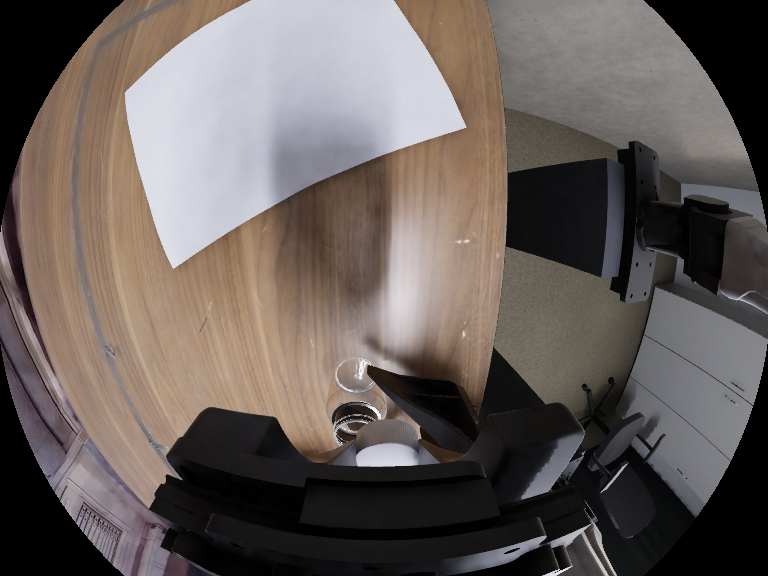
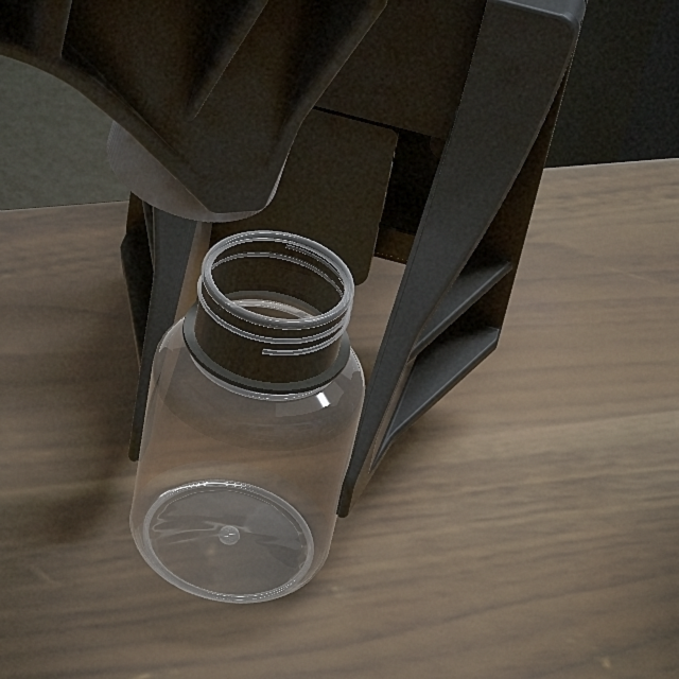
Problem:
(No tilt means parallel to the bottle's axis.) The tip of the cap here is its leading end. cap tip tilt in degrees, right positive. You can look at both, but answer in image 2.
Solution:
-6

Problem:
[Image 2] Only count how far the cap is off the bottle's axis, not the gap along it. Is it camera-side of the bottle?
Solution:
No.

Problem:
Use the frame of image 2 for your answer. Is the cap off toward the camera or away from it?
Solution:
away

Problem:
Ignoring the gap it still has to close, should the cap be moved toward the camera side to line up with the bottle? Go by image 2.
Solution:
Yes

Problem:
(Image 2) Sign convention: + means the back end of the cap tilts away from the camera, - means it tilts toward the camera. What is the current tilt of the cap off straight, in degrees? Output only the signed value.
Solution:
-3

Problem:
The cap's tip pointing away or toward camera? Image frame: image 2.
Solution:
away

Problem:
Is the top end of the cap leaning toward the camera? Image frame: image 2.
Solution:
Yes

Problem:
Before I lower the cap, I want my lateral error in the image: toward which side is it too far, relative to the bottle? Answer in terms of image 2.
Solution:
The left.

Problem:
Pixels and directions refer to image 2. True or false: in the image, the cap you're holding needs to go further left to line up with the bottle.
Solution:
False

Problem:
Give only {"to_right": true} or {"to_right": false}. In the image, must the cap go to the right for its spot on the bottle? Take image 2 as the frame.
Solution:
{"to_right": true}
